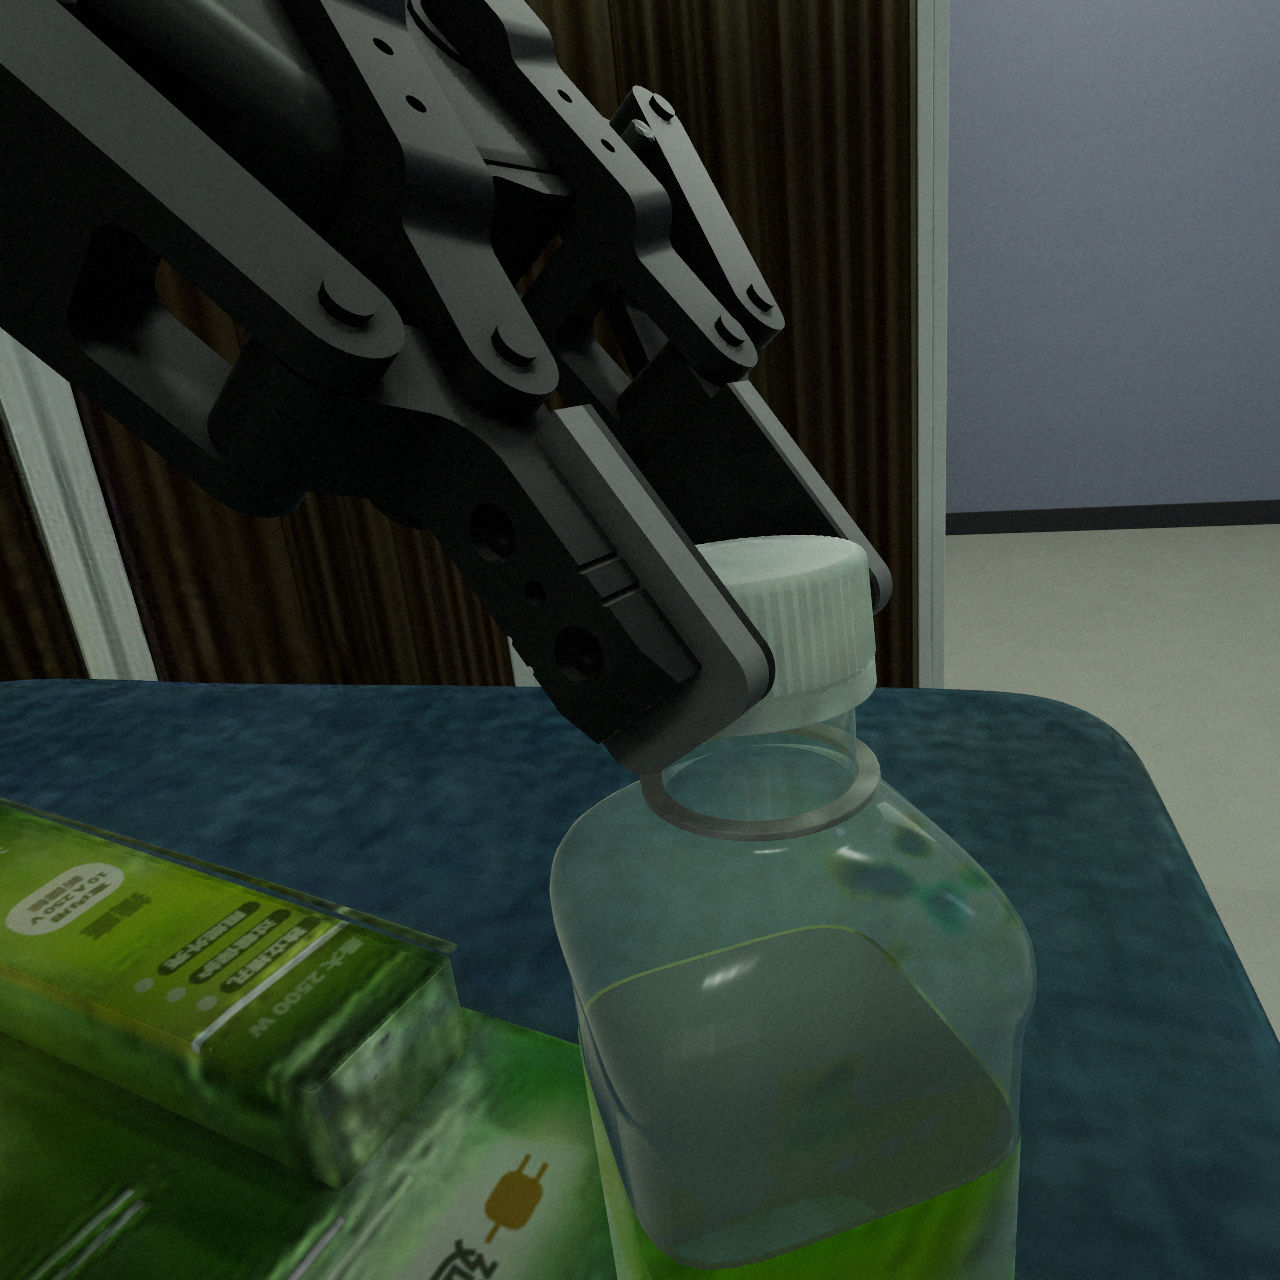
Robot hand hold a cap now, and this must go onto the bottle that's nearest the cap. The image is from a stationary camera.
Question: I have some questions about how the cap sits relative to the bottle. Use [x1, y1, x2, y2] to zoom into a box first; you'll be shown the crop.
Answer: [590, 490, 980, 880]
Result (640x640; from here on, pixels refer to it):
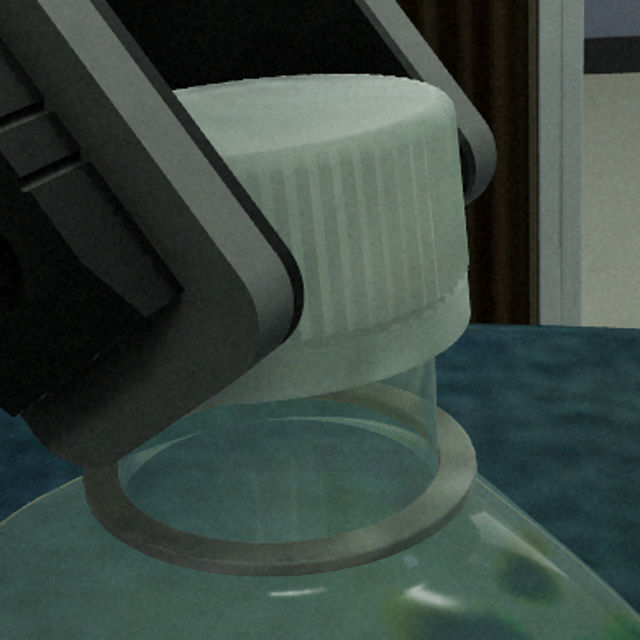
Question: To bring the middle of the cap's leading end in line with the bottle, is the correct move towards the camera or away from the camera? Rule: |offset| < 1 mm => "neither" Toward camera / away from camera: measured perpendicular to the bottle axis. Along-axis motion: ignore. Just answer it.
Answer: neither
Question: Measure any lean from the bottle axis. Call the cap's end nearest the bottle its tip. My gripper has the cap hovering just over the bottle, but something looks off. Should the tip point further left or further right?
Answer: Further left.
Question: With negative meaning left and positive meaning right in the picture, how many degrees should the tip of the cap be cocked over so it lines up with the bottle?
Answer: -2°
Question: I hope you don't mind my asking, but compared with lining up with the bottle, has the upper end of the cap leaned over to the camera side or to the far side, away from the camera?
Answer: Far side
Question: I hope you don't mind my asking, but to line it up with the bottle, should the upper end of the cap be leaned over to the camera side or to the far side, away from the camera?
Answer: Camera side
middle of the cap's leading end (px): [264, 328]
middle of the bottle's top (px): [275, 456]
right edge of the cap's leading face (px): [468, 308]
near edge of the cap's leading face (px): [268, 403]
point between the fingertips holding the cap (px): [263, 242]
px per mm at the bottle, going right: 12.3
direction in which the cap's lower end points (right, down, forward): [0.14, 0.96, 0.26]
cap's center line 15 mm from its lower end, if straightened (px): [251, 148]
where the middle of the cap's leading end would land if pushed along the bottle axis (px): [272, 456]
